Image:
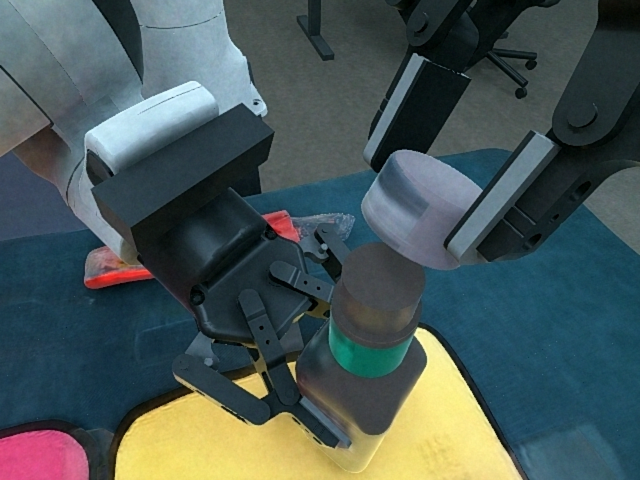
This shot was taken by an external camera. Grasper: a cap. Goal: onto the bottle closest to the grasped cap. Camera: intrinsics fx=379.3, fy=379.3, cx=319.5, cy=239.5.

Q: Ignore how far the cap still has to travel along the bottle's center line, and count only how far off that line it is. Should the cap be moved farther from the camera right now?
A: No
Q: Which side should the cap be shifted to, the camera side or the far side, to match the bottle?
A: The camera side, 6.3 mm.
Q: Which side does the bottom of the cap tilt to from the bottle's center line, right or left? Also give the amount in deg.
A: 16° left
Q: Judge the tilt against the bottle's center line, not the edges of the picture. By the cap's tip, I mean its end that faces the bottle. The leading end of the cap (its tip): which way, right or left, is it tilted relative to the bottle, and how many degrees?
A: Left, 16°
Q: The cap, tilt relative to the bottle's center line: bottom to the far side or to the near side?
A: near side
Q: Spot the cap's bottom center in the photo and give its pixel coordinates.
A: (411, 229)
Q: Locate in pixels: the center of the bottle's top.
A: (383, 273)
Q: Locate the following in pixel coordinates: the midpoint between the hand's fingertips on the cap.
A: (432, 193)
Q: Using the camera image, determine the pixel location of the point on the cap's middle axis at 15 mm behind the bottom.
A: (436, 194)
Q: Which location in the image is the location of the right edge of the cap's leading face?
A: (462, 258)
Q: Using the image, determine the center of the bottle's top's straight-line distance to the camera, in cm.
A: 14.6 cm
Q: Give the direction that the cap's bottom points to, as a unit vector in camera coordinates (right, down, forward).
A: [-0.40, 0.74, 0.54]
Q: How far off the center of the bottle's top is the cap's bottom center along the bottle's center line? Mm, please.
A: 20.6 mm
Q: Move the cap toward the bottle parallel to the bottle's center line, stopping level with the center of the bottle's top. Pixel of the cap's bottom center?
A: (400, 264)
